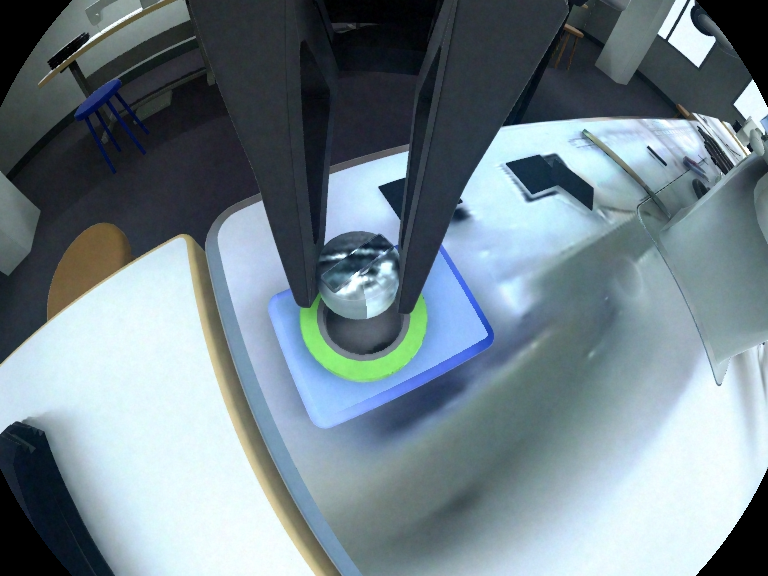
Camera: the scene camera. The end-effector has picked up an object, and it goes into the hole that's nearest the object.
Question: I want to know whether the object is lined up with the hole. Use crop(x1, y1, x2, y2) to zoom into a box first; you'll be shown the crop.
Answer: crop(300, 190, 490, 380)
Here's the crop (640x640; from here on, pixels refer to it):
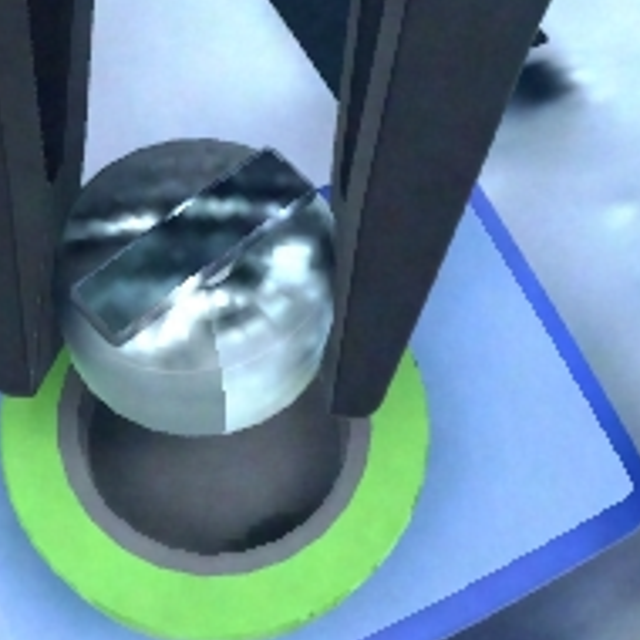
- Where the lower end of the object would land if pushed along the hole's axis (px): (199, 331)
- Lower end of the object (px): (198, 310)
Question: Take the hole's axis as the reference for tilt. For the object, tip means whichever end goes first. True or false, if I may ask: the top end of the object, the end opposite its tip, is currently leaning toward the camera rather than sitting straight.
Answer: False
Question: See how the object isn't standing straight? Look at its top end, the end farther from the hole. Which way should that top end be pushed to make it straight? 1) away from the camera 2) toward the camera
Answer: 2
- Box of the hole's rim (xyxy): [77, 292, 351, 554]
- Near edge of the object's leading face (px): (201, 440)
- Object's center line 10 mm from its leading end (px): (196, 252)
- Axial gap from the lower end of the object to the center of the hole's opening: 4.6 mm
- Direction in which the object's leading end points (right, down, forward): [-0.06, 0.42, 0.90]
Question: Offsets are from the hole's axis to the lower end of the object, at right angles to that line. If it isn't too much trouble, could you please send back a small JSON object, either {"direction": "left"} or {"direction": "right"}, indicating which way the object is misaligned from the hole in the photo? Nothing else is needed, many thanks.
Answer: {"direction": "left"}
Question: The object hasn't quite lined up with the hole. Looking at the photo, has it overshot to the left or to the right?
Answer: It has overshot to the left.
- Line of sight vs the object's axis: 26 degrees
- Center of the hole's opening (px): (214, 418)
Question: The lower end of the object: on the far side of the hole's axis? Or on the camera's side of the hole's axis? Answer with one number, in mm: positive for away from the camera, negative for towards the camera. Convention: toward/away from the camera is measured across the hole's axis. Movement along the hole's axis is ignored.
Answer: 8.1
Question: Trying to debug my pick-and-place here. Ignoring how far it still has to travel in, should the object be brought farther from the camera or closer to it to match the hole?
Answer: Closer
